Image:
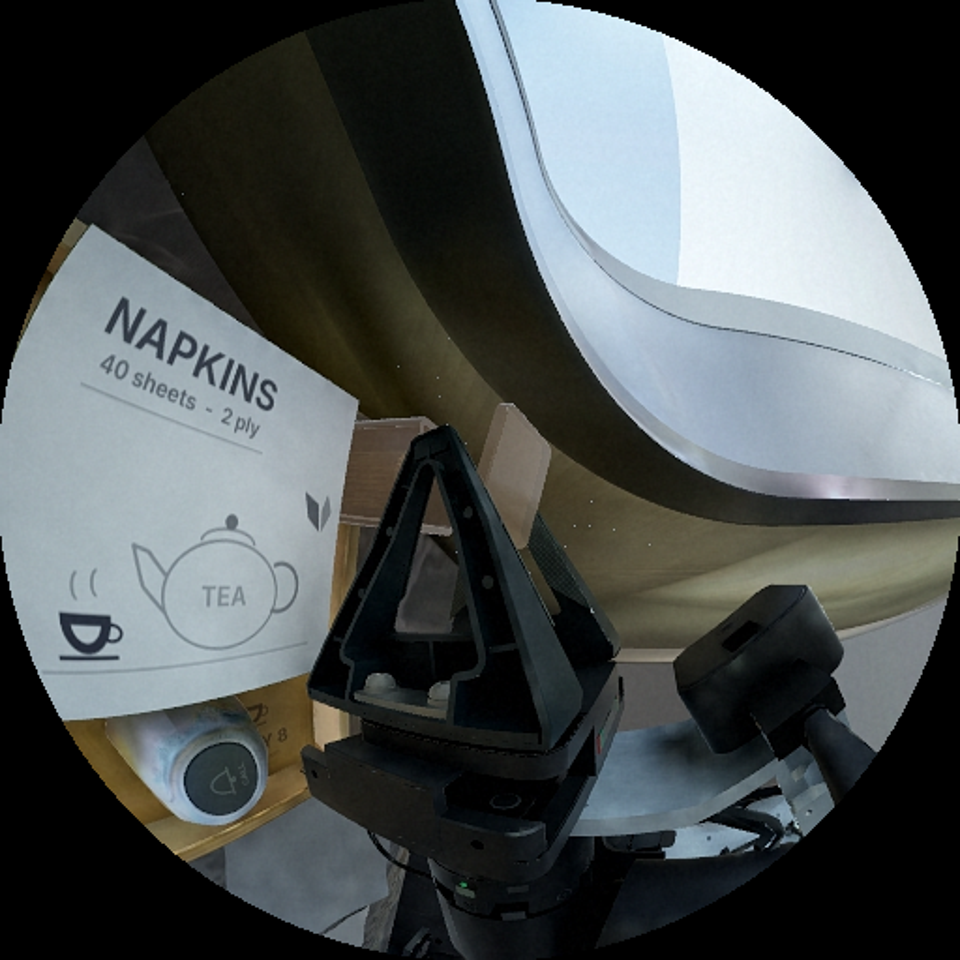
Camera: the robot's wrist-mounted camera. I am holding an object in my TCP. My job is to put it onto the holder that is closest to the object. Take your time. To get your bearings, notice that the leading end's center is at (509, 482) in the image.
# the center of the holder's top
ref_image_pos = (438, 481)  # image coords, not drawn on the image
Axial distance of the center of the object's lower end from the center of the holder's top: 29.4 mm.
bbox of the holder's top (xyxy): [406, 412, 462, 536]
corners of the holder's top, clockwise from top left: (421, 412), (462, 447), (453, 536), (406, 530)
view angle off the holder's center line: 65.1 degrees
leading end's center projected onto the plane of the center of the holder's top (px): (425, 479)
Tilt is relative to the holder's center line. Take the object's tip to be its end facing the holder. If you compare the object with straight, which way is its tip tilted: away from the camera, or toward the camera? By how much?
Away from the camera, 14.7 degrees
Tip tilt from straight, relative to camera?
14.7° away from the camera.
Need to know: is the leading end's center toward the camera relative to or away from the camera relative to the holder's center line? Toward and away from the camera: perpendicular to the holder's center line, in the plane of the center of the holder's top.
toward
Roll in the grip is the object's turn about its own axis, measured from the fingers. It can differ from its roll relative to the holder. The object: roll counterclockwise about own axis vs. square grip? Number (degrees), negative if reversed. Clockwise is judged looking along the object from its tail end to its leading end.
-0.5
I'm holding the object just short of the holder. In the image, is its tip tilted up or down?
Up
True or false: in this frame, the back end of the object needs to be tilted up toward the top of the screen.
True
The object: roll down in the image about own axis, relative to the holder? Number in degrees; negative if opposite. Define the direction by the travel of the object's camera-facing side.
-2.5
